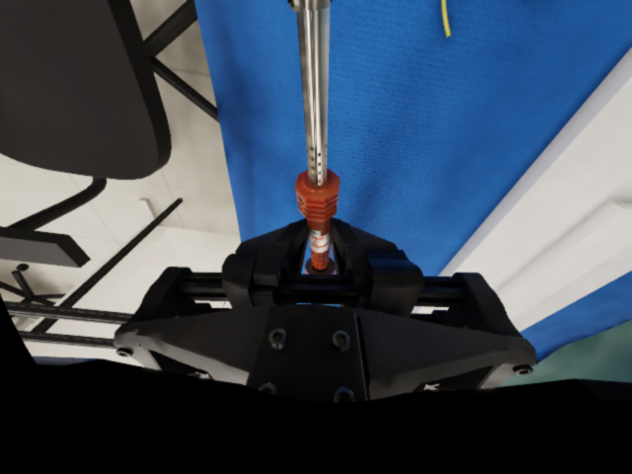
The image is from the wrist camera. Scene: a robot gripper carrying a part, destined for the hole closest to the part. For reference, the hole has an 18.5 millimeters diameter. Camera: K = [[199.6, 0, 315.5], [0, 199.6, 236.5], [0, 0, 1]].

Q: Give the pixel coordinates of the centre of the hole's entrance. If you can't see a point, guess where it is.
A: [320, 265]
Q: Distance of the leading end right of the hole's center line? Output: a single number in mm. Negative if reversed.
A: 0
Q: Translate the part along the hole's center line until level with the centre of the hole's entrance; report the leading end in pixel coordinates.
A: [320, 265]
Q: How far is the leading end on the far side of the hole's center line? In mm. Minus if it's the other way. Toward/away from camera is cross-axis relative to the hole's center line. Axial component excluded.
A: 1
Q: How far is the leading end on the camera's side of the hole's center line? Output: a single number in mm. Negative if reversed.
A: -1
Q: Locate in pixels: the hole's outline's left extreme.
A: [311, 265]
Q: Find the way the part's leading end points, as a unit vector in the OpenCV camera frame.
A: [0.03, 0.53, 0.85]
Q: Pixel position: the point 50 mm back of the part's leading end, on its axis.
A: [319, 237]
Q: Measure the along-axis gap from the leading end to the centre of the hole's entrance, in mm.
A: 4 mm
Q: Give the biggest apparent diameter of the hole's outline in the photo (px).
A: 17 px
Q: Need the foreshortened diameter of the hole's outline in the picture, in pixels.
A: 13 px
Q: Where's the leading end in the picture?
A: [320, 262]
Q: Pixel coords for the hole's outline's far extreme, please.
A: [320, 259]
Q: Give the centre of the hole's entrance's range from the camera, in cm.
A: 21.3 cm
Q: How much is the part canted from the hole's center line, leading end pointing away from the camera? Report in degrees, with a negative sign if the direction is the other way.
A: 17
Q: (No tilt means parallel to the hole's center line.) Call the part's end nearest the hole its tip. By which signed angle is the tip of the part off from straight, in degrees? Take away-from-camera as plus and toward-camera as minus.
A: +17°
